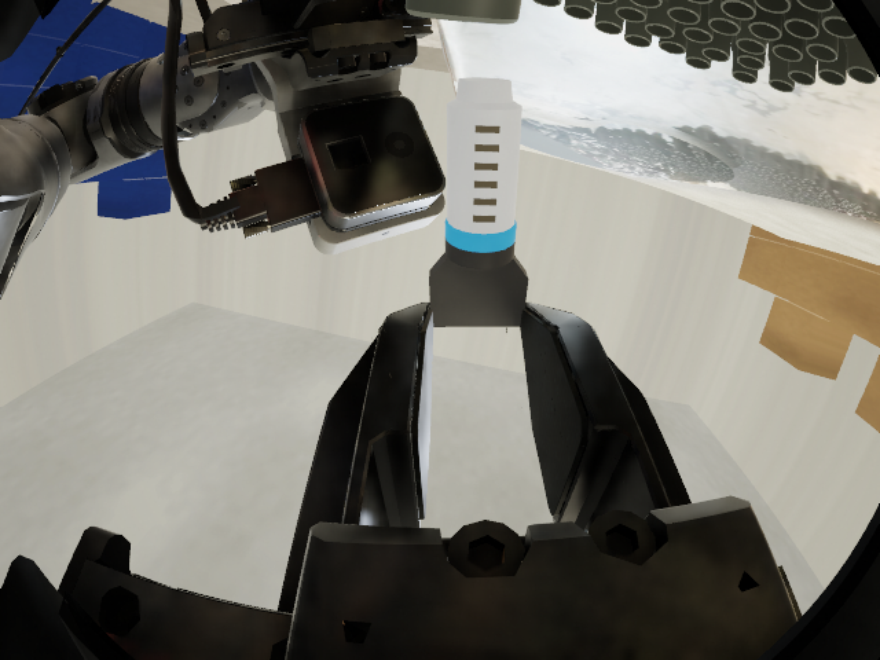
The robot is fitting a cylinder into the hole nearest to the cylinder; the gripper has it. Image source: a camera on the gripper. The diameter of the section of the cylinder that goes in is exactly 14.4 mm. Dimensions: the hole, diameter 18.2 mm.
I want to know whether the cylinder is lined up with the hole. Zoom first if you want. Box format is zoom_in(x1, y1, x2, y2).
zoom_in(340, 0, 700, 360)
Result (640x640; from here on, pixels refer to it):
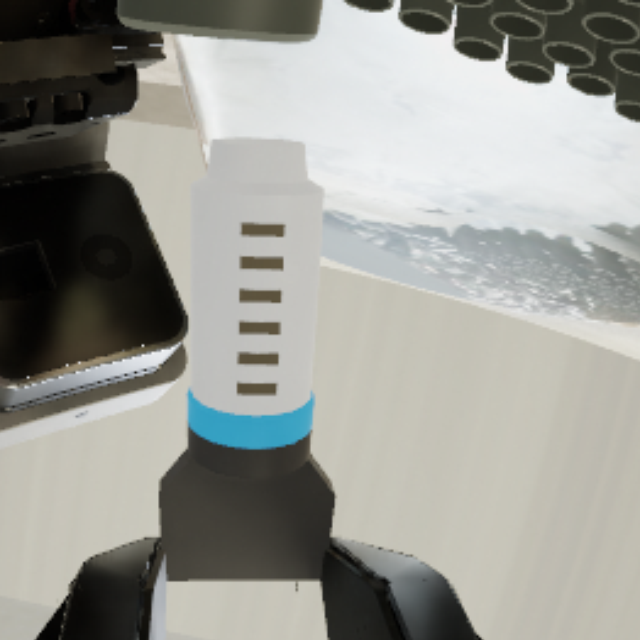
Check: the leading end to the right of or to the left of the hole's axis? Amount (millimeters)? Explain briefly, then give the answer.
Leading end at (258, 141), hole at (217, 27)
Gap along the axis ≈ 11.9 mm
Pushed straight in, it lands at (270, 36)
Its miss has a component of 53.9 px right
Scale that way ≈ 9.82 px/mm
Offset = 53.9 / 9.82 = 5.5 mm
Answer: 5.5 mm right
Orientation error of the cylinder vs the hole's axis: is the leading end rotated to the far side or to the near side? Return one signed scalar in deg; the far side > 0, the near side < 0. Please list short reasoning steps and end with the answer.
Leading end at (258, 141)
50 mm back along its center line: (245, 525)
If it were straight, that would be at (215, 484)
The difference has a component of 43.2 px to the near side
At about 4.85 px/mm, that's 43.2 / 4.85 = 8.9 mm
Its rear end leans asin(8.9 / 50) = 10° that way, so its leading end points to the far side
Answer: 10
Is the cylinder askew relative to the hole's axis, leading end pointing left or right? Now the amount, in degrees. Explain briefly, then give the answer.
Leading end at (258, 141)
50 mm back along its center line: (245, 525)
If it were straight, that would be at (215, 484)
The difference has a component of 31.3 px right
At about 7.13 px/mm, that's 31.3 / 7.13 = 4.4 mm
Its rear end leans asin(4.4 / 50) = 5° that way, so its leading end points left
Answer: 5° left
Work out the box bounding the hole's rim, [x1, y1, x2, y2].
[128, 17, 305, 40]
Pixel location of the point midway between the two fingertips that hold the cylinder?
(242, 551)
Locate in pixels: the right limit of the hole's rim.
(305, 37)
